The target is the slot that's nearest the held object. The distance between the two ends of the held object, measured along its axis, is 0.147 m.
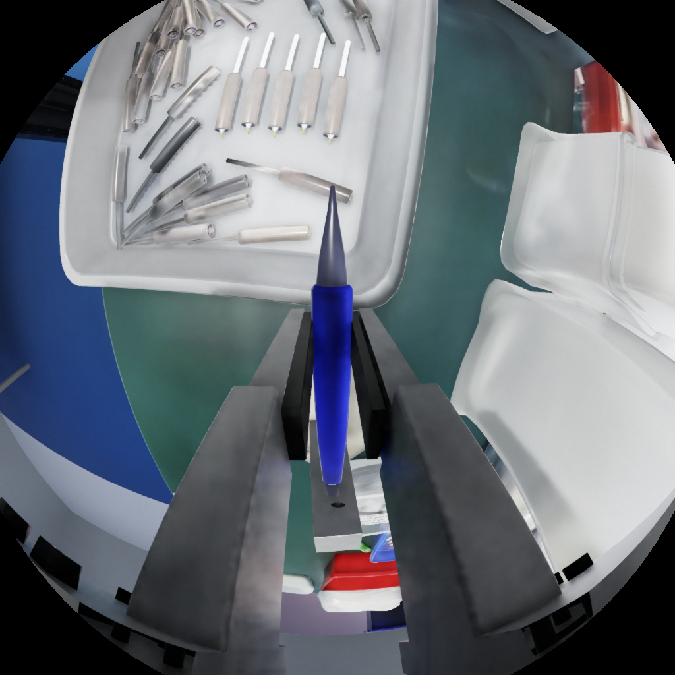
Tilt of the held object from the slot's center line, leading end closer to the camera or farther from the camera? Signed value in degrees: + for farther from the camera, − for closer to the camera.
7
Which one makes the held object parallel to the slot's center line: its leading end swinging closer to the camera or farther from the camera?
closer
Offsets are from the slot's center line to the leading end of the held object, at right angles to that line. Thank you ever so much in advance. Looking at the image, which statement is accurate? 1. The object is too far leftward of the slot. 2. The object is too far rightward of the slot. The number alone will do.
1
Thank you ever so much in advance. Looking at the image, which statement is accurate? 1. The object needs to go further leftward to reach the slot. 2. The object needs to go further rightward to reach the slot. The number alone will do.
2
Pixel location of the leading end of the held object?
(332, 495)
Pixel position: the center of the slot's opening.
(338, 504)
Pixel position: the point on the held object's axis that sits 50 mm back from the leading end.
(332, 449)
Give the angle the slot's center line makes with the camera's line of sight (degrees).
29°
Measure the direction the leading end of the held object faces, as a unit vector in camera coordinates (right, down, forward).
[-0.01, 0.85, 0.52]
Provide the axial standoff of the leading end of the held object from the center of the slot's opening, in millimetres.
10.7 mm
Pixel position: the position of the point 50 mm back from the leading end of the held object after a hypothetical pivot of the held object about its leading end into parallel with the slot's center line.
(331, 438)
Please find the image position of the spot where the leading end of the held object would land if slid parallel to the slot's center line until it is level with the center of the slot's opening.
(332, 504)
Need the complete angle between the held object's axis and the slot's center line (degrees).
7°
